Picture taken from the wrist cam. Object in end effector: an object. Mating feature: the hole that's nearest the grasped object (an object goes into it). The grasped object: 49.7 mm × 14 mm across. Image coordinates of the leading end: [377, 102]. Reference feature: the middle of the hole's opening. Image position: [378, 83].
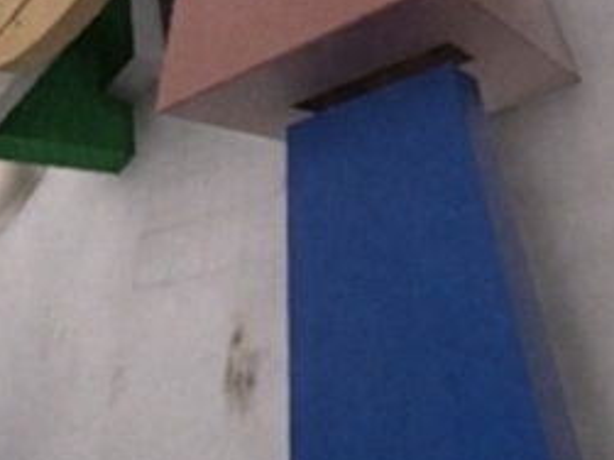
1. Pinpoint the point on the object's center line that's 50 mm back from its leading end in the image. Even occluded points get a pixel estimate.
[414, 375]
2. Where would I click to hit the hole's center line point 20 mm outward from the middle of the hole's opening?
[389, 169]
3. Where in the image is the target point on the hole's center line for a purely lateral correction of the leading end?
[380, 100]
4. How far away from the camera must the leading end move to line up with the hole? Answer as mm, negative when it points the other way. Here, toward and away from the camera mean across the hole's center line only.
-0.8
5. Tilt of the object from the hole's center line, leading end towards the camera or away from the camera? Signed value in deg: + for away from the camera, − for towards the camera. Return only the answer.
1
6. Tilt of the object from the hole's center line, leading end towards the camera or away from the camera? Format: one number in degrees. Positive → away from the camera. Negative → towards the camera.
1
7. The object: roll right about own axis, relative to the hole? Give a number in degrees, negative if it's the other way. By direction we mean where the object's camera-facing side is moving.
3
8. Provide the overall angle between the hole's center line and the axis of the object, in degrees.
1°
